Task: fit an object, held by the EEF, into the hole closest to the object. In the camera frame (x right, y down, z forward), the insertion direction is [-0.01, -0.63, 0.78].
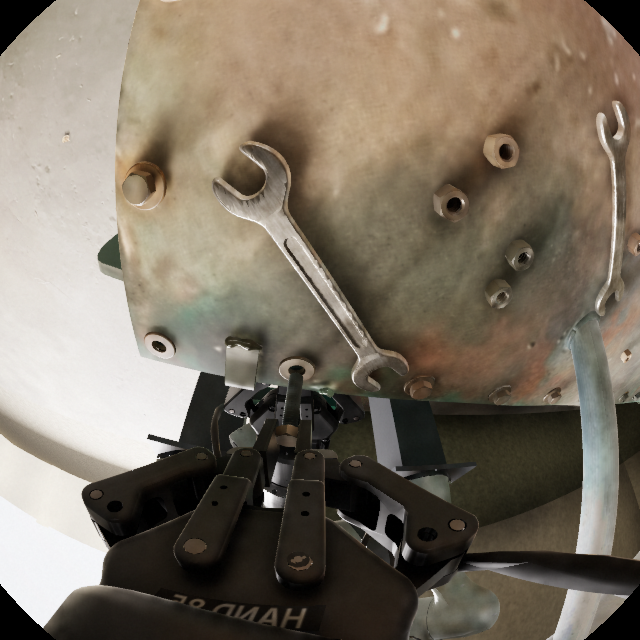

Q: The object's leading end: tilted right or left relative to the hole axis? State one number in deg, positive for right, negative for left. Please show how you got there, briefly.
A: Leading end at (296, 376)
30 mm back along its center line: (291, 416)
If it were straight, that would be at (294, 416)
The difference has a component of 3.2 px left
At about 1.76 px/mm, that's 3.2 / 1.76 = 1.8 mm
Its rear end leans asin(1.8 / 30) = 3° that way, so its leading end points right
Final answer: +3

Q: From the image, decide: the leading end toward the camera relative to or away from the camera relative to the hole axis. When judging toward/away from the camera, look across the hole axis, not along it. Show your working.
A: Leading end at (296, 376), hole at (296, 370)
Gap along the axis ≈ 3.3 mm
Pushed straight in, it lands at (296, 372)
Its miss has a component of 1.5 px away from the camera
Scale that way ≈ 1.01 px/mm
Offset = 1.5 / 1.01 = 1.5 mm
Final answer: Away
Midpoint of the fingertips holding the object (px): (289, 434)
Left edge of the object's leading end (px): (289, 375)
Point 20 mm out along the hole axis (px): (295, 396)
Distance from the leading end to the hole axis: 1.5 mm
